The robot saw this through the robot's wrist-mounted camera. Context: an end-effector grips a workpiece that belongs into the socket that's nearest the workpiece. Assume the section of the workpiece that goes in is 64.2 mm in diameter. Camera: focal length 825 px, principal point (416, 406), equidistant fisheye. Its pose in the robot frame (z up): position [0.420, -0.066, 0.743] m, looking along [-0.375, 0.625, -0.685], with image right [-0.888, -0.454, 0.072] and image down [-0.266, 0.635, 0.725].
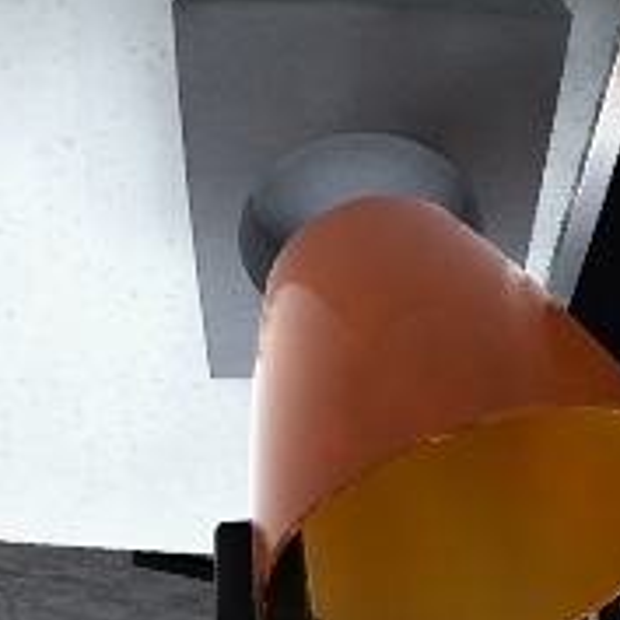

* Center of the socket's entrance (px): (361, 242)
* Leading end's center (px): (372, 285)
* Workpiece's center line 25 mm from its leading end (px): (401, 356)
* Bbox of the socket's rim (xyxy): [238, 133, 483, 334]
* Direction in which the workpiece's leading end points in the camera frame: [-0.29, -0.70, 0.65]
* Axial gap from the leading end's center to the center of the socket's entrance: 29 mm
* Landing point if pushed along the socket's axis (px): (368, 215)

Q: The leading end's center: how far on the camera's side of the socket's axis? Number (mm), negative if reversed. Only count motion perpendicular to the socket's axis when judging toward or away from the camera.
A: 8

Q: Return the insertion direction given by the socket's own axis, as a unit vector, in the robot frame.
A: [0.00, 0.00, -1.00]

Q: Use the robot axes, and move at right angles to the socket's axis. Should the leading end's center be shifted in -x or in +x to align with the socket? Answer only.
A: -x

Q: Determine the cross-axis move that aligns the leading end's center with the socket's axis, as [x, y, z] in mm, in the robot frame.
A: [-2.0, 8.4, 0.0]

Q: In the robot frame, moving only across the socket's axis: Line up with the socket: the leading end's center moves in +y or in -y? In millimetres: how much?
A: 8 mm +y

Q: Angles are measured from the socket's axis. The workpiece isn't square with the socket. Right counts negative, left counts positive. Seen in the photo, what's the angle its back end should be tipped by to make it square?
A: 13°

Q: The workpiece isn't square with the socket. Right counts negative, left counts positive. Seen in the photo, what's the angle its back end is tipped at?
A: -13°

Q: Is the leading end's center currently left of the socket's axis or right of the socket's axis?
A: Right

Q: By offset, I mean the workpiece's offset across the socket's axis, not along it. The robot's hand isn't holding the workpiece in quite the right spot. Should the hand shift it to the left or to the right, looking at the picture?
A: It should shift it to the left.
